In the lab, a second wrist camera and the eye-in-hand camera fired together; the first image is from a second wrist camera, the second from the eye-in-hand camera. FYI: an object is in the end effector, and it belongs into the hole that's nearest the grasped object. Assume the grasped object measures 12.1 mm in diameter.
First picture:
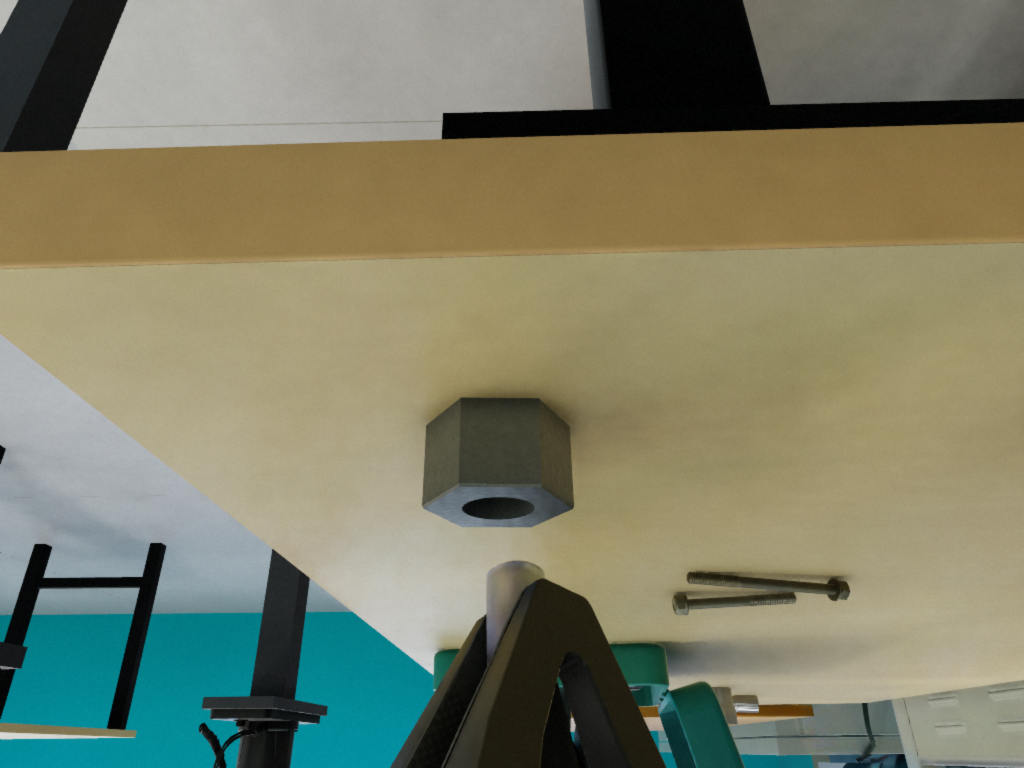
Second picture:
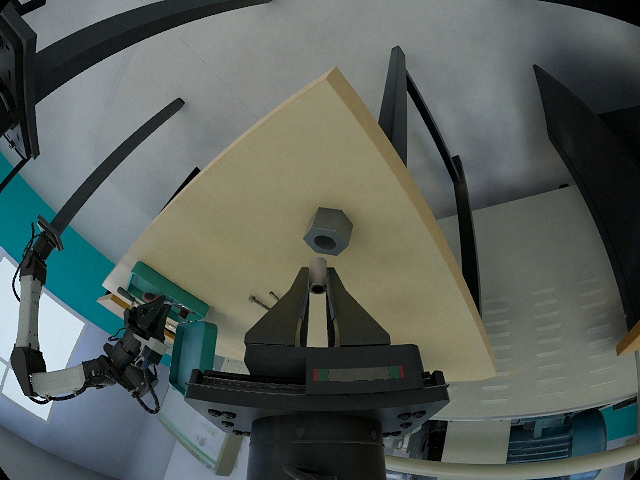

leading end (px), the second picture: (317, 261)
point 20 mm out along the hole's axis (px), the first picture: (498, 607)
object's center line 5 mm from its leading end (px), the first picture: (516, 596)
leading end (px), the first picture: (515, 574)
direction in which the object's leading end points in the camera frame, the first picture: [-0.04, -0.70, 0.71]
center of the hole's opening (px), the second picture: (324, 242)
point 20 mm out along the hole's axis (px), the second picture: (317, 267)
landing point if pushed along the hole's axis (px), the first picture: (514, 515)

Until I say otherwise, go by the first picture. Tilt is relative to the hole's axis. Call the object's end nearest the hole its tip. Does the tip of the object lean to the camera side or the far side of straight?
It leans to the far side, by 17°.

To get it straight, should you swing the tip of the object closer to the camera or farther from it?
closer

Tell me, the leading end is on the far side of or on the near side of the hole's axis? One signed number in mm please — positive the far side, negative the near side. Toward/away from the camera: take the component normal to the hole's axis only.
4.6

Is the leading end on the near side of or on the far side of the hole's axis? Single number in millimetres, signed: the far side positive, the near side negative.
4.6
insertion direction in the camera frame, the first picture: [-0.01, -0.88, 0.47]
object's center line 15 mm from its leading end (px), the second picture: (317, 279)
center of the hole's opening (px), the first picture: (498, 508)
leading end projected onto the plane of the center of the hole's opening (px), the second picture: (322, 247)

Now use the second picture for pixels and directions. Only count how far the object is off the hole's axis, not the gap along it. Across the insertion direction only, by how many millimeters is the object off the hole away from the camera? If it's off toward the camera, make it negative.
+5.7 mm

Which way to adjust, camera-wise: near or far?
Near.

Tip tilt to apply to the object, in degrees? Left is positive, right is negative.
-13°

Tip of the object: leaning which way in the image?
Left
